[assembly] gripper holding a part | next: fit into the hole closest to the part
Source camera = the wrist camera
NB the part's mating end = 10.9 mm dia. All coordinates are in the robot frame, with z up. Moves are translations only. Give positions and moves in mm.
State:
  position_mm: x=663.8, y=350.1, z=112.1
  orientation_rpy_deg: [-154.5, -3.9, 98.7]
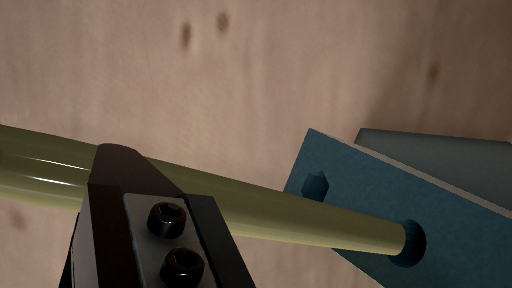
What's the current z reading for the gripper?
112.1 mm
